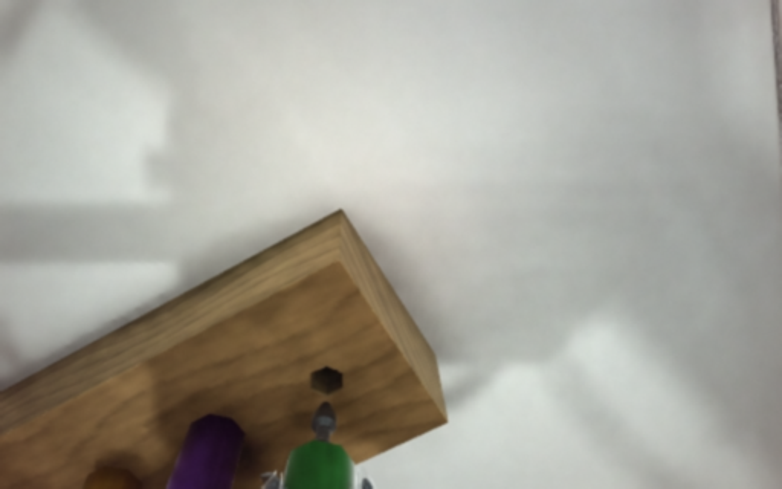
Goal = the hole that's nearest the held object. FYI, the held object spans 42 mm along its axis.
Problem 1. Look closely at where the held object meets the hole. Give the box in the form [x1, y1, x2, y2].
[250, 319, 420, 489]
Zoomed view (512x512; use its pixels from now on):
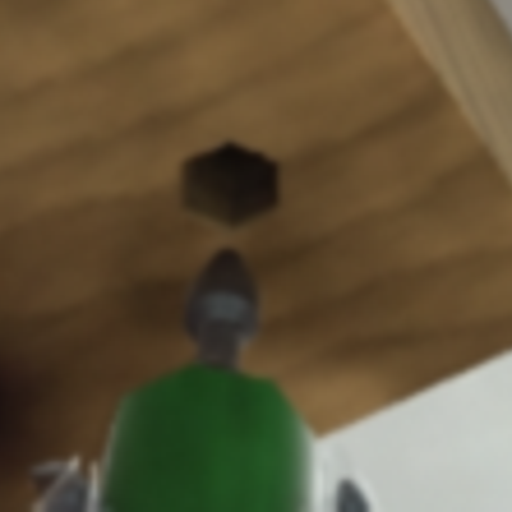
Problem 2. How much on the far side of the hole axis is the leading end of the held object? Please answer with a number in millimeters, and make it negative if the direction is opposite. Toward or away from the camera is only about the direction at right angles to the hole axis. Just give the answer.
2
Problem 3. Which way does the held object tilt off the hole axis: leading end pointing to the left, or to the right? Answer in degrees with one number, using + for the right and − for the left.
1
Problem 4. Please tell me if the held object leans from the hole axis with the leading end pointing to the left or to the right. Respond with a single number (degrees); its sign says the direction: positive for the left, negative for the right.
-1
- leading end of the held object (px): [227, 256]
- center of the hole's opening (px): [230, 187]
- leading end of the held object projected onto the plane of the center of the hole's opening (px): [230, 215]
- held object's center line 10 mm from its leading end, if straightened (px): [221, 367]
